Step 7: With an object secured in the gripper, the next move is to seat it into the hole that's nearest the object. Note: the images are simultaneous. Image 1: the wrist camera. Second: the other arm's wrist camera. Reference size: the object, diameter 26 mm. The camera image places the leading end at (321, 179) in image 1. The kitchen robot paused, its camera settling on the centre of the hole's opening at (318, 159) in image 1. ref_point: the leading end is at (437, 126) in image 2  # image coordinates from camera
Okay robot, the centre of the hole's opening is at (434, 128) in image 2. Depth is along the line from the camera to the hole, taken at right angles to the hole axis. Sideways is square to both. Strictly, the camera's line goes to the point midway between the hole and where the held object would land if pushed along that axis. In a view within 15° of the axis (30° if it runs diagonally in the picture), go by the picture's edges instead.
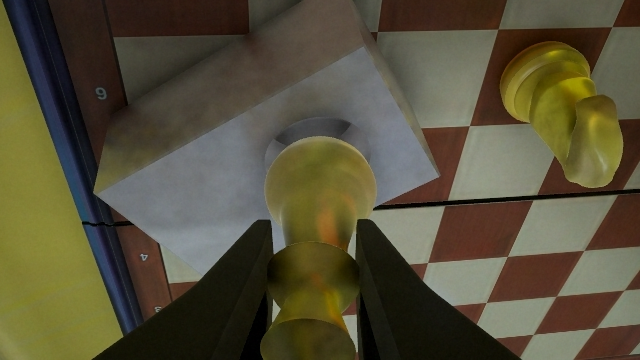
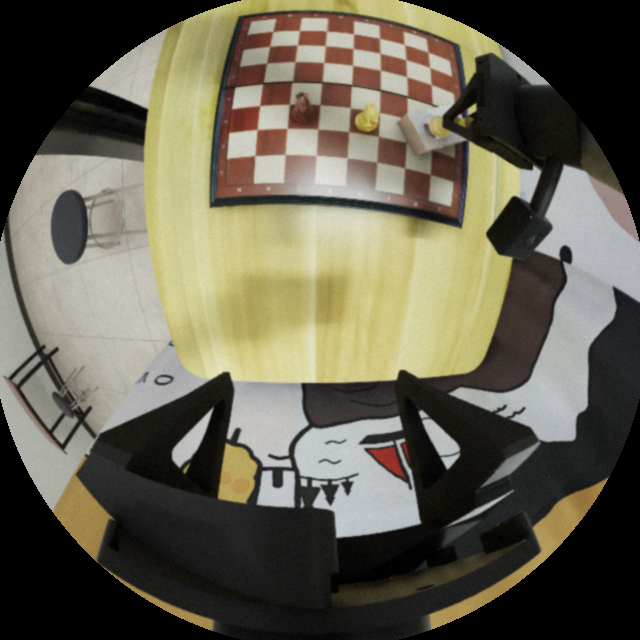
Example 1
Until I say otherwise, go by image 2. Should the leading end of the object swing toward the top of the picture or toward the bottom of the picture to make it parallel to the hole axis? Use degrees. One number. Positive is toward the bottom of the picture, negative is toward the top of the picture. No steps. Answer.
+14

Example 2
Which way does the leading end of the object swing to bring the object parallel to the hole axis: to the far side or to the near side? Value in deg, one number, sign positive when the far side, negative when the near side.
+1
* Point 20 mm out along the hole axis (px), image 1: (329, 218)
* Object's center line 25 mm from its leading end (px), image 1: (315, 248)
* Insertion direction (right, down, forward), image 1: [-0.13, -0.69, 0.71]
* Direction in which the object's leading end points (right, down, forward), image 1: [0.05, -0.56, 0.83]
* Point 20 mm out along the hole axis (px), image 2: (442, 123)
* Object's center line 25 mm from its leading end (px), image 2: (452, 125)
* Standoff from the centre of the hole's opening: 7.6 mm
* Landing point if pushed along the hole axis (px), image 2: (434, 128)
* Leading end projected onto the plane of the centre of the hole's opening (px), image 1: (317, 158)
